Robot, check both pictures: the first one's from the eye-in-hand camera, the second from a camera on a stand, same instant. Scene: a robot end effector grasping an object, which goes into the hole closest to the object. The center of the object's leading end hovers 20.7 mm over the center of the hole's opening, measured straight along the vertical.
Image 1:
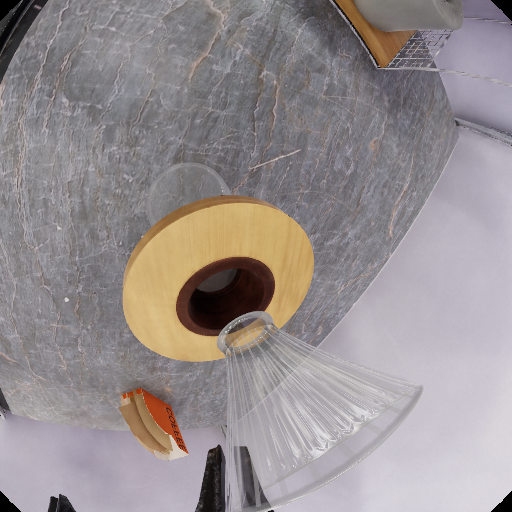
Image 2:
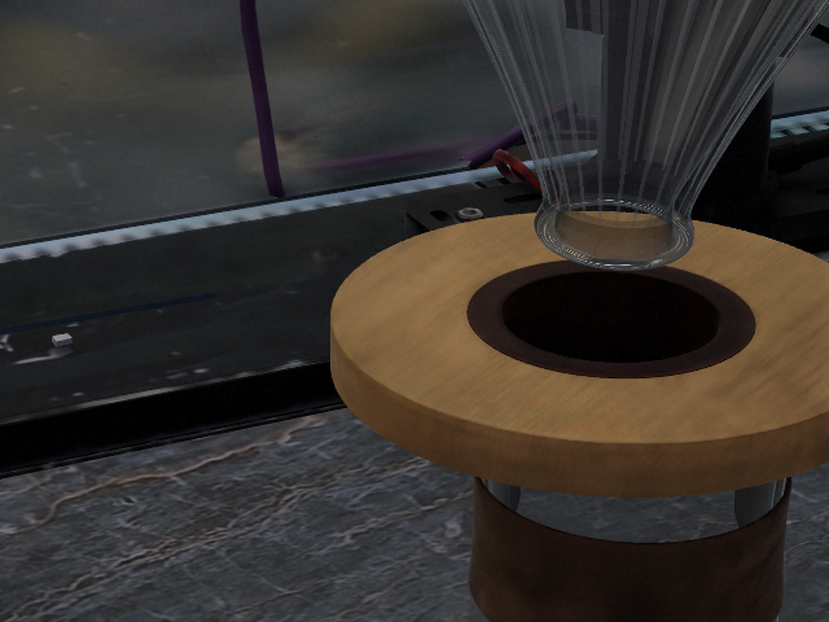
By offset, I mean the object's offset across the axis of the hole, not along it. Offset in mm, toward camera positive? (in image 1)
-5.2 mm

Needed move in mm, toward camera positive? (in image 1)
5.2 mm

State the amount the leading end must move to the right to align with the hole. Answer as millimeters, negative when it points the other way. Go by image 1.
-0.4

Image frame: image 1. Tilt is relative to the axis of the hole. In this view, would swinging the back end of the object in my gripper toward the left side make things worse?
No

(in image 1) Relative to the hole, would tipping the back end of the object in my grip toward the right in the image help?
No

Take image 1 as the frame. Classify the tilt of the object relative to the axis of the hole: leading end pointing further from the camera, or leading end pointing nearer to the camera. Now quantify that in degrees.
4° nearer
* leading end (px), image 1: (244, 331)
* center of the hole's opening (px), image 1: (228, 301)
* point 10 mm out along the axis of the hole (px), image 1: (234, 313)
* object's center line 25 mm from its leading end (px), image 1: (267, 368)
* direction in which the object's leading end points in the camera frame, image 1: [-0.47, -0.55, 0.69]
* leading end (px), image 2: (613, 234)
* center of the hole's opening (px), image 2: (611, 315)
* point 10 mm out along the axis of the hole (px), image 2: (613, 272)
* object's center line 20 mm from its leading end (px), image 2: (622, 148)
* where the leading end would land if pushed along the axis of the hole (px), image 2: (608, 325)
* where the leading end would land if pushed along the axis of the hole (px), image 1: (231, 306)
